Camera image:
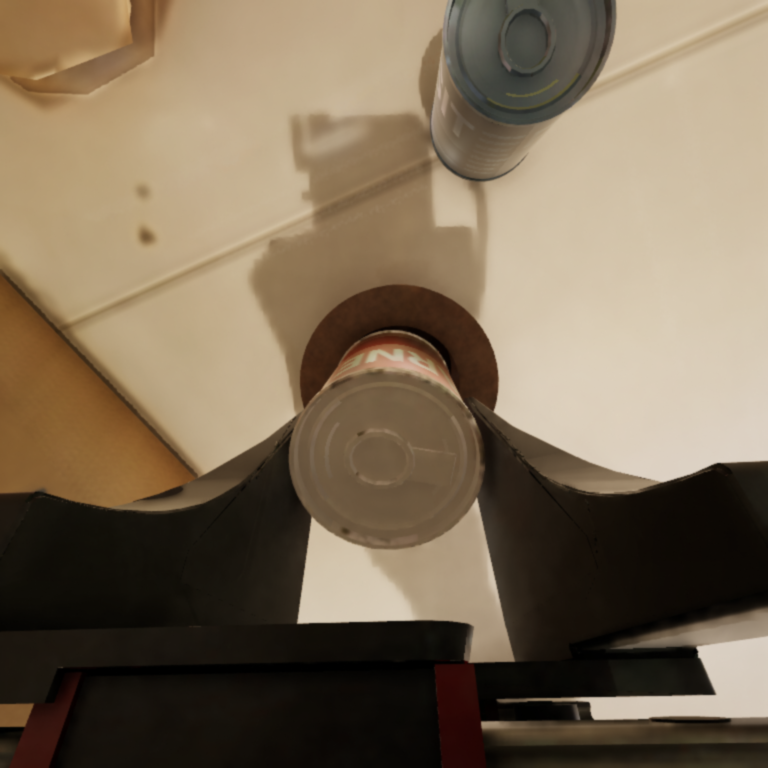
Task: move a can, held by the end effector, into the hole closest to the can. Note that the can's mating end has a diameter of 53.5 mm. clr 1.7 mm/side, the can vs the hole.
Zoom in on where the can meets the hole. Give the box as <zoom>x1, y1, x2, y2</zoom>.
<zoom>280, 240, 510, 470</zoom>
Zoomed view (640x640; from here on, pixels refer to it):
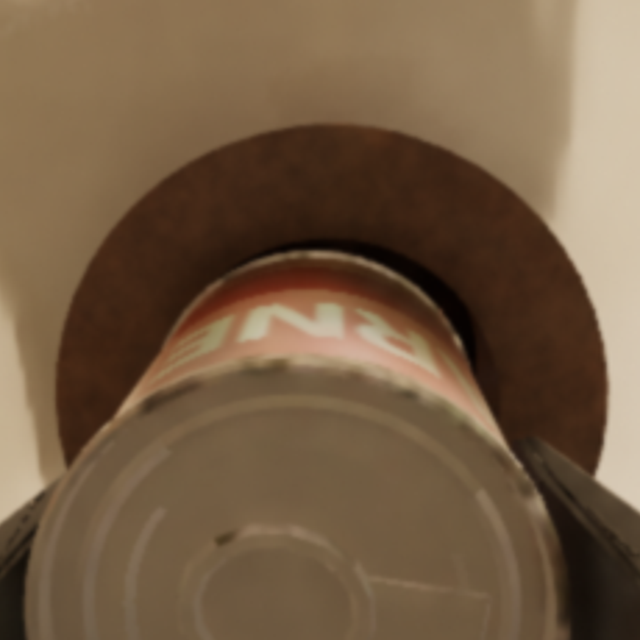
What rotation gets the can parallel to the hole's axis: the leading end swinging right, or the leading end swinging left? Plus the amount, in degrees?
right, 1 deg
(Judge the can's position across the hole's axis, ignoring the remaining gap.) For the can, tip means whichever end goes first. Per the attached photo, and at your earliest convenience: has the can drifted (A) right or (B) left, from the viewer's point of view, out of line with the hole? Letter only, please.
B
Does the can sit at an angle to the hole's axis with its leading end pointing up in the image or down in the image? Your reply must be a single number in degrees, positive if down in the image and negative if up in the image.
0
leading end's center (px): x=312, y=412
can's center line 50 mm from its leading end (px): x=305, y=516
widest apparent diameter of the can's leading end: 324 px
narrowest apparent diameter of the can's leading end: 312 px
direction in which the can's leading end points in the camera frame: [0.04, -0.25, 0.97]
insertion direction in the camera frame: [0.05, -0.24, 0.97]
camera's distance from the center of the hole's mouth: 19.2 cm
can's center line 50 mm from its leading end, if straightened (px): x=300, y=514
